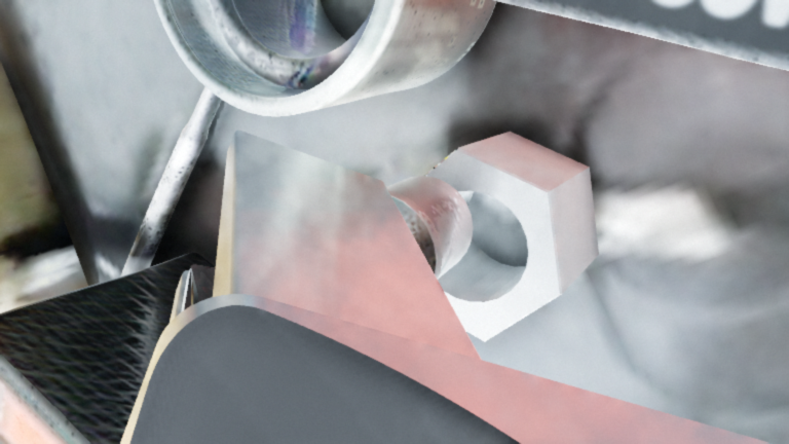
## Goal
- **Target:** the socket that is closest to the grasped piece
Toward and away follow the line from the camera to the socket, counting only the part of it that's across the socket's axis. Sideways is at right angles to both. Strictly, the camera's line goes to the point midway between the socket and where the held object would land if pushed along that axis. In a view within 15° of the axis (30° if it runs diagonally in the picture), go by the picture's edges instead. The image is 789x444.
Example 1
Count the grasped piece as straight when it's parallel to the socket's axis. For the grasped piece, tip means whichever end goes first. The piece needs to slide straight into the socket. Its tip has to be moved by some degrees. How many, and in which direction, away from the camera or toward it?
4 degrees, toward the camera.
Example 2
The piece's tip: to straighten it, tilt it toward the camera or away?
Toward, by 4°.
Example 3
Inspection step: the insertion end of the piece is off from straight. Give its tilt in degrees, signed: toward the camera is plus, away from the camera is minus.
-4°
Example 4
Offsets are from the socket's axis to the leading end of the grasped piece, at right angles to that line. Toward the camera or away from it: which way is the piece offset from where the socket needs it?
Away
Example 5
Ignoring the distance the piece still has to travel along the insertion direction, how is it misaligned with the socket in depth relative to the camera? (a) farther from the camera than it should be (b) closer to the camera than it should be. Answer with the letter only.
a
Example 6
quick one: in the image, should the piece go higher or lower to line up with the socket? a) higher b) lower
b
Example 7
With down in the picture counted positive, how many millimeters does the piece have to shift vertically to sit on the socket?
8 mm
